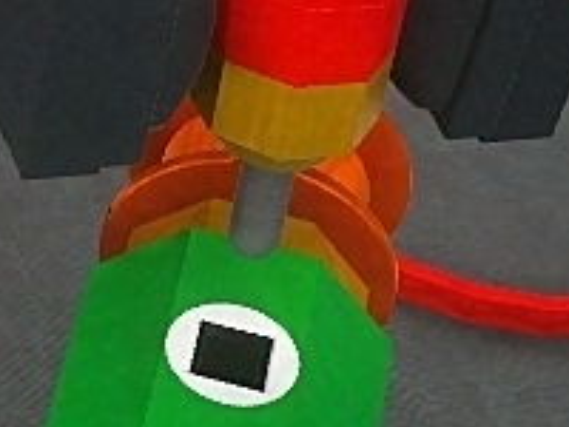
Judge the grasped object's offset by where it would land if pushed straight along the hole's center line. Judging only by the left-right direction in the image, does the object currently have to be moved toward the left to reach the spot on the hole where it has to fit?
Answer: No

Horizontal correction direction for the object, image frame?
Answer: right

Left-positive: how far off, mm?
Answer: 0.9 mm

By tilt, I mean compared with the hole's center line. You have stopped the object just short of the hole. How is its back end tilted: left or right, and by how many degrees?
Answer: Left, 3°

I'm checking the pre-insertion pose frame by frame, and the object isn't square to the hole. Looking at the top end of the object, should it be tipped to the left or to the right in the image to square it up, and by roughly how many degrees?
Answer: To the right, about 3°

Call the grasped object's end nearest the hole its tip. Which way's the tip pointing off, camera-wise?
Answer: Toward the camera.

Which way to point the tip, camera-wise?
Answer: Away from the camera.

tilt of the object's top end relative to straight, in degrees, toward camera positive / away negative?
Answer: -7°

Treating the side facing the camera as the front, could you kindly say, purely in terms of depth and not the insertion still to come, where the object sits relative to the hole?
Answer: Behind it
